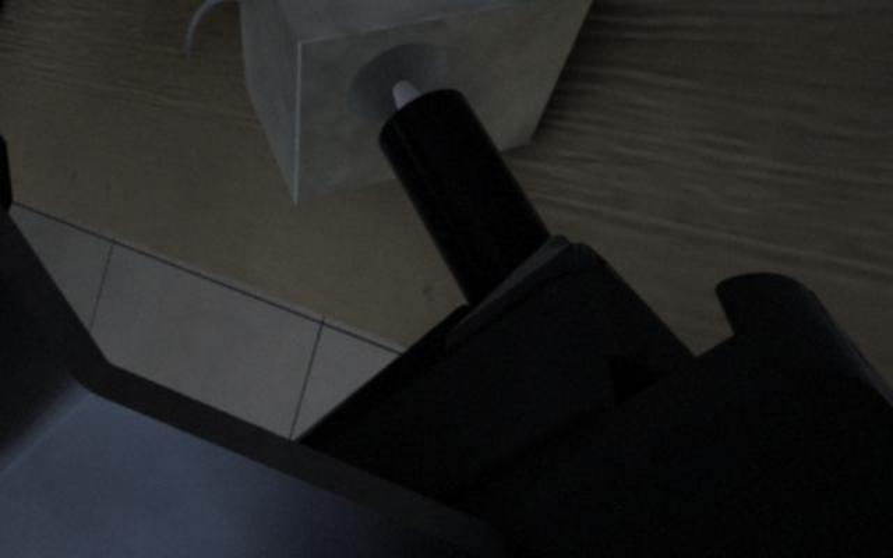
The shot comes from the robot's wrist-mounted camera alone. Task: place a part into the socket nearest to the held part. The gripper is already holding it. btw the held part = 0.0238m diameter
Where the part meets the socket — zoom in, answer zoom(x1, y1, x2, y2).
zoom(220, 0, 620, 400)
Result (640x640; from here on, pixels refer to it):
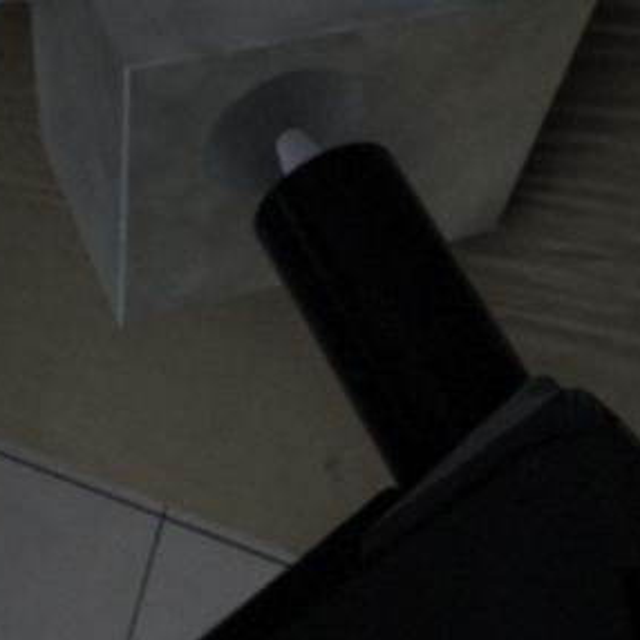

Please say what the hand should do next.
Swing the part's back end 3° to the left and 3° toward the viewer, pivoting on its leading end. Then guide it straight in.

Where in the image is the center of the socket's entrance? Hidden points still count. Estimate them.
(286, 134)

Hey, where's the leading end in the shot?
(289, 139)

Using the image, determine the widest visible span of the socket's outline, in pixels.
175

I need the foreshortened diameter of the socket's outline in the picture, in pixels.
106

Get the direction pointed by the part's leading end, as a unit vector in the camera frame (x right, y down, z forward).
[-0.47, -0.83, 0.32]

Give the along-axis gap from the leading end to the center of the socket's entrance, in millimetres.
1

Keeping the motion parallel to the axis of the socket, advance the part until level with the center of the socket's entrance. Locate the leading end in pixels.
(286, 133)
